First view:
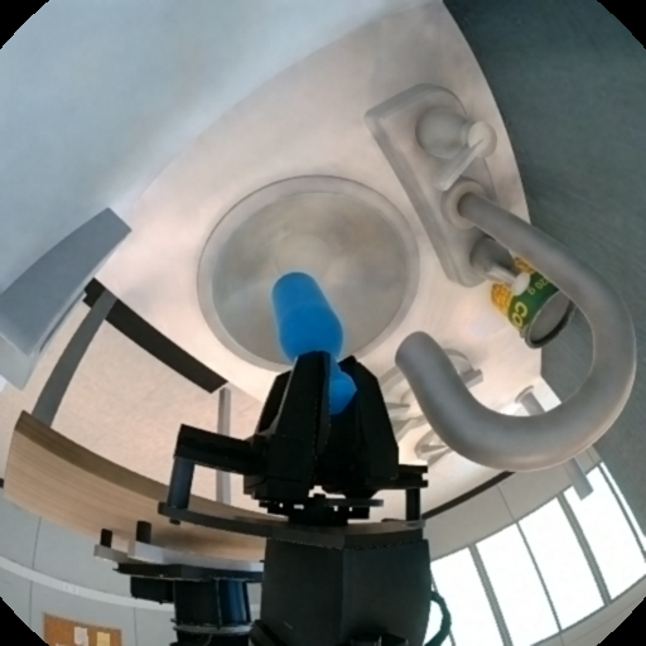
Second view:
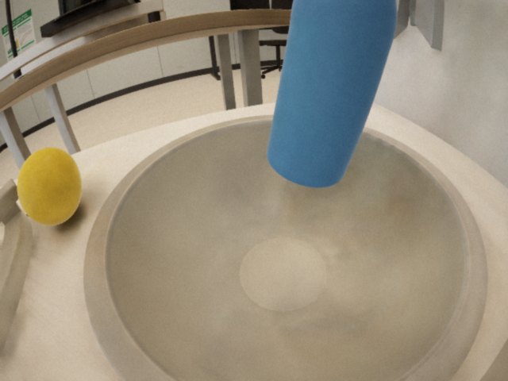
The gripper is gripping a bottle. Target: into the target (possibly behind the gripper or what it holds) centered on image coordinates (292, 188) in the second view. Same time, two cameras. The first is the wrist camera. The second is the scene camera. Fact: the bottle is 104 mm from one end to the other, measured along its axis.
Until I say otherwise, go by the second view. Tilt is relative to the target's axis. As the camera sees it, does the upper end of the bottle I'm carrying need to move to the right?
No
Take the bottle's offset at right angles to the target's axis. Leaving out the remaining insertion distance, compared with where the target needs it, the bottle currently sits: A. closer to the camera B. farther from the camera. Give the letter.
B
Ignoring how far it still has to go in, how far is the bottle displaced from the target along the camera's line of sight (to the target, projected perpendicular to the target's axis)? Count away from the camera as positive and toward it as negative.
+13 mm
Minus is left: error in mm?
5 mm
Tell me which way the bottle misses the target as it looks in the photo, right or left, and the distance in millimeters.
Right, 5 millimeters
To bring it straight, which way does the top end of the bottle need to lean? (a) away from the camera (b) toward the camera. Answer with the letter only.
a
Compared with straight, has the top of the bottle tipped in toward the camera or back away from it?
It has tipped 3 degrees in toward the camera.
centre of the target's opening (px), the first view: [314, 294]
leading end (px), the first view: [295, 294]
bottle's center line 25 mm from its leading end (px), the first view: [301, 309]
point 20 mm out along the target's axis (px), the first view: [319, 310]
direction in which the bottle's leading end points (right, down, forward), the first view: [-0.21, -0.44, 0.87]
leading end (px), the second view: [305, 161]
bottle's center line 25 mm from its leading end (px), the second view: [322, 104]
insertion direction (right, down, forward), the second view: [0.07, 0.77, 0.63]
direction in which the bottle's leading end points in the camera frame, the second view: [-0.11, 0.71, 0.69]
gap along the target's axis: 4 mm
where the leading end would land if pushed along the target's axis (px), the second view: [305, 169]
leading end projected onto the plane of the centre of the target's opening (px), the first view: [295, 291]
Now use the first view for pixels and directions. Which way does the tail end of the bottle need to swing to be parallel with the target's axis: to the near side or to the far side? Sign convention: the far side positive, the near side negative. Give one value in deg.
11
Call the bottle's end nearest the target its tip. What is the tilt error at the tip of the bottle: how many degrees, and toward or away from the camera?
11° away from the camera
